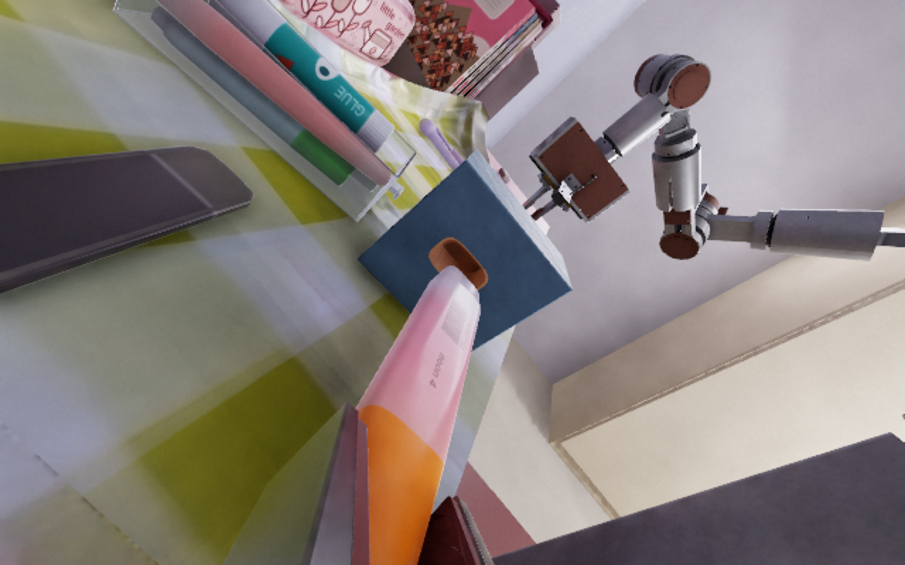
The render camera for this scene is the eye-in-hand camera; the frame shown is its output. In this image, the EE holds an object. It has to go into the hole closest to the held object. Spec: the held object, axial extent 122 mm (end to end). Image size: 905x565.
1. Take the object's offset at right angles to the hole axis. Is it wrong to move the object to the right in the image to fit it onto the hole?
Yes
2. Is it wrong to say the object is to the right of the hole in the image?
No
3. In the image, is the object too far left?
No
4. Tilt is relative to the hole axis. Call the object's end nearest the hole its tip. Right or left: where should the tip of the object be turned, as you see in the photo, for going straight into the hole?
left
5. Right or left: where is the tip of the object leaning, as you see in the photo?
right
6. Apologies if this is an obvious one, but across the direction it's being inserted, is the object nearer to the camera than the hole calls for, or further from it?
nearer
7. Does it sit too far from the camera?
No.
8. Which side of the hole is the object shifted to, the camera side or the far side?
The camera side, 4.8 mm.
